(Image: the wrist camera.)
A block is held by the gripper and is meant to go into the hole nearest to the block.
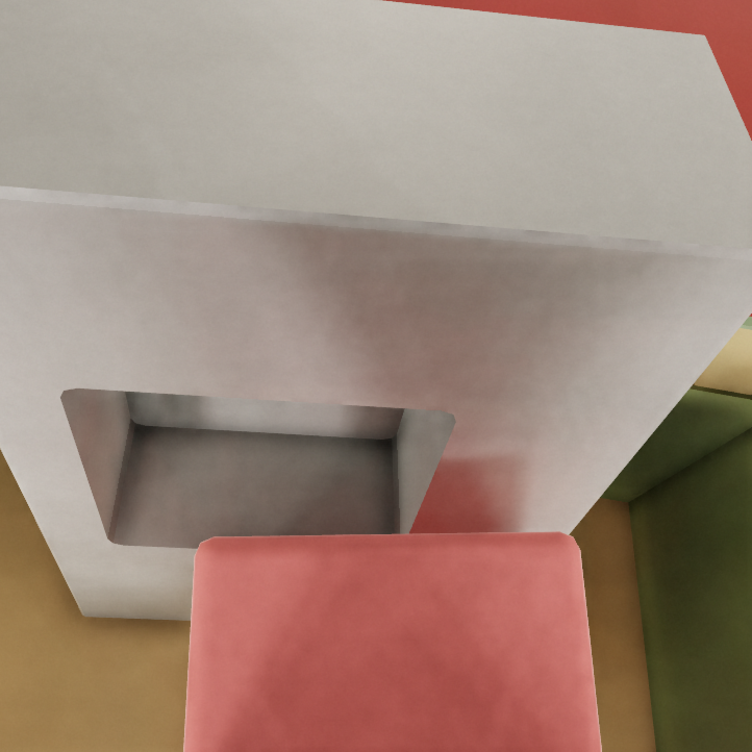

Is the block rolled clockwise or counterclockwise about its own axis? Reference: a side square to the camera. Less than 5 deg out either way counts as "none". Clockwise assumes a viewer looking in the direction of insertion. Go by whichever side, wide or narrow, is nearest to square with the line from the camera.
none
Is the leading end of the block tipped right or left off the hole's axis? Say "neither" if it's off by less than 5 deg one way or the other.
neither
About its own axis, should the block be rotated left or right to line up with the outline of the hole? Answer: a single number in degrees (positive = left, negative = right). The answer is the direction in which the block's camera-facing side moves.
-8.2
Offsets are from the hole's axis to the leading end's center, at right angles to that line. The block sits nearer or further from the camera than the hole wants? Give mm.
Further, 10 mm.
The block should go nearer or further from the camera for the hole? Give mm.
Nearer, 10 mm.
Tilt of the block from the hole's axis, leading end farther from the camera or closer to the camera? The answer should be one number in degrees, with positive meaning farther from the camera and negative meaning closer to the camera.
-15.5
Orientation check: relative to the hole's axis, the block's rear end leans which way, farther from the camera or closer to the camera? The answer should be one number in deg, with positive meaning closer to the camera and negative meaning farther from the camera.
-15.5
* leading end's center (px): (384, 553)
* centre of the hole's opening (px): (259, 488)
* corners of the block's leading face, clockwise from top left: (196, 534), (577, 529), (516, 566), (251, 569)
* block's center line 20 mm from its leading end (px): (387, 663)
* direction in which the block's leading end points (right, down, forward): [-0.01, -0.94, 0.35]
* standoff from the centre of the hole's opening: 8 mm
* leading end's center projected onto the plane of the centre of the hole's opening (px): (383, 513)
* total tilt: 15.6 deg
